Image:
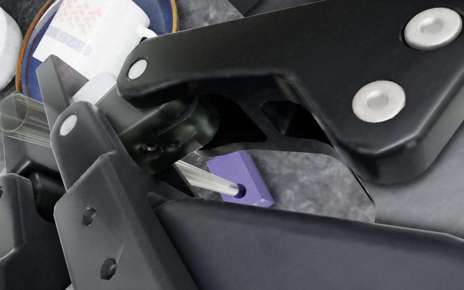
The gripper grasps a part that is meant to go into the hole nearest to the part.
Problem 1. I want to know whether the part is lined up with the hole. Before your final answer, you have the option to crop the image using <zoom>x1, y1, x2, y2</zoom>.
<zoom>180, 150, 280, 250</zoom>
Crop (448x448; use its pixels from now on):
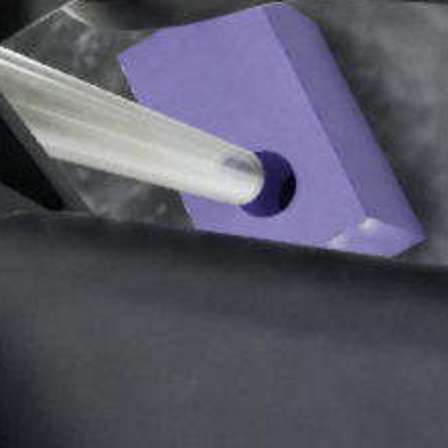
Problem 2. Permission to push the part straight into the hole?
No. Swing the part's back end 6.2° away from the camera, pivoting on its leading end. Move the part 4.9 mm towards the camera. Then push it straight in.
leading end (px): [237, 176]
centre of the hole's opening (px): [264, 184]
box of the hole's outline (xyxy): [232, 150, 295, 217]
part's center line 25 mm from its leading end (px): [200, 164]
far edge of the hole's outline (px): [234, 173]
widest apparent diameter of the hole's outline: 67 px
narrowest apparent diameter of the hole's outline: 63 px
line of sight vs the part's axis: 14.7°
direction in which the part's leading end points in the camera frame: [0.24, 0.21, 0.95]
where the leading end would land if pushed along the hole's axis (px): [239, 177]
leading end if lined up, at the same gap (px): [261, 183]
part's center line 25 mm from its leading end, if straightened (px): [186, 159]
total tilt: 6.2°
